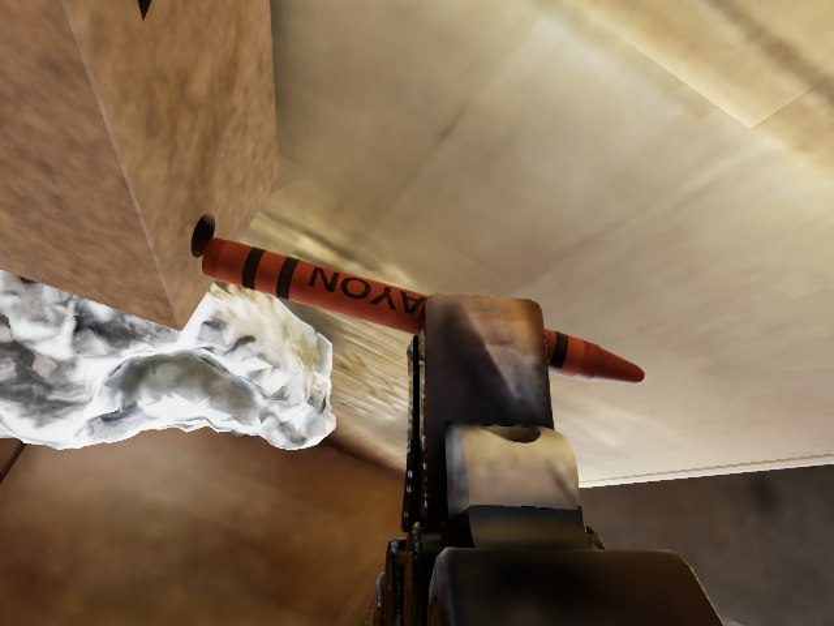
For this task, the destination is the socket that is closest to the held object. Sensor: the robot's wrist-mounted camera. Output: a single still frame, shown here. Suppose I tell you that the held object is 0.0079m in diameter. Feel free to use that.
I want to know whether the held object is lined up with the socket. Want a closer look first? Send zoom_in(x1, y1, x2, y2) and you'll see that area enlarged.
zoom_in(60, 90, 350, 380)
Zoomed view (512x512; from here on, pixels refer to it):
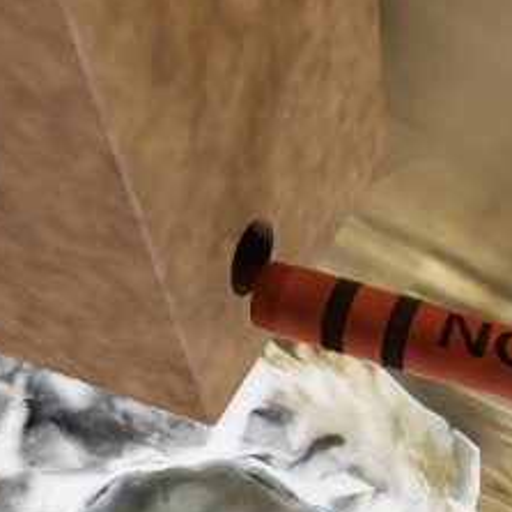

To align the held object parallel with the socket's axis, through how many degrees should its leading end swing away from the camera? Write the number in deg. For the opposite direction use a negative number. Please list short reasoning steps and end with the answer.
Leading end at (262, 293)
20 mm back along its center line: (444, 344)
If it were straight, that would be at (439, 354)
The difference has a component of 2.3 px away from the camera
At about 1.99 px/mm, that's 2.3 / 1.99 = 1.2 mm
Its rear end leans asin(1.2 / 20) = 3° that way, so its leading end points toward the camera
So: +3

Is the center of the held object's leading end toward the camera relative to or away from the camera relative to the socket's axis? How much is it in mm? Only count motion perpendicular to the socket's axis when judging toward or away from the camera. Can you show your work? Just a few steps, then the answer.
Leading end at (262, 293), socket at (252, 256)
Gap along the axis ≈ 4.1 mm
Pushed straight in, it lands at (226, 281)
Its miss has a component of 17.0 px toward the camera
Scale that way ≈ 3.92 px/mm
Offset = 17.0 / 3.92 = 4.3 mm
So: toward, 4.3 mm

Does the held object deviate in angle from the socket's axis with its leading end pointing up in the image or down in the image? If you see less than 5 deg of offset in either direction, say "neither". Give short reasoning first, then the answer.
Leading end at (262, 293)
20 mm back along its center line: (444, 344)
If it were straight, that would be at (439, 354)
The difference has a component of 10.7 px up in the image
At about 9.39 px/mm, that's 10.7 / 9.39 = 1.1 mm
Its rear end leans asin(1.1 / 20) = 3° that way, so its leading end points down in the image
So: neither

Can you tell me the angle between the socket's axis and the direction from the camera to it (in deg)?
67 deg
